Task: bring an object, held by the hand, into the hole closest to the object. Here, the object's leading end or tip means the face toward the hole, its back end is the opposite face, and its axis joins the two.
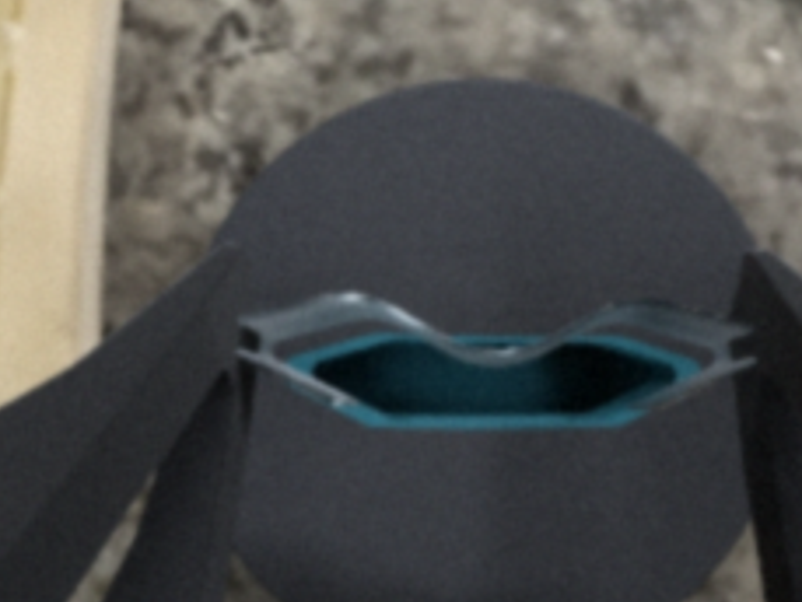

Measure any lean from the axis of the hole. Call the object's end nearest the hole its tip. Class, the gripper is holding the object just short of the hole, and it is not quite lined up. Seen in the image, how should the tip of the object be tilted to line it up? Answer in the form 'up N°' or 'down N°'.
up 5°
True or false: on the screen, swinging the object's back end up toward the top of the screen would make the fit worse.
True
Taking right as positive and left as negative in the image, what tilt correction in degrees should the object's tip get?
-9°
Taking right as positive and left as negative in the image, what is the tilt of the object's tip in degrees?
9°
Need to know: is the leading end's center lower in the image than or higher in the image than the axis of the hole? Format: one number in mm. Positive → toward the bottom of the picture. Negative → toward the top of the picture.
-4.5
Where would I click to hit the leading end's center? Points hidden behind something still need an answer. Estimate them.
(493, 364)
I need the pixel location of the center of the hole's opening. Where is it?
(499, 382)
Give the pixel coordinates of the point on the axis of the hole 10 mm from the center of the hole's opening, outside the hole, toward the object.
(510, 386)
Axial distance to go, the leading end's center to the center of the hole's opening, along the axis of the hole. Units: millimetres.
Hard to tell when looking along the axis: probably 29 to 47 mm. A side view would settle it.
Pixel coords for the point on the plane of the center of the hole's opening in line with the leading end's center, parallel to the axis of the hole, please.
(459, 356)
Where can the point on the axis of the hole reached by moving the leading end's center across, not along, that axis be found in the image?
(543, 396)
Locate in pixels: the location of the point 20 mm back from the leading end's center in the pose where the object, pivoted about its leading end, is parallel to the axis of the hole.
(524, 371)
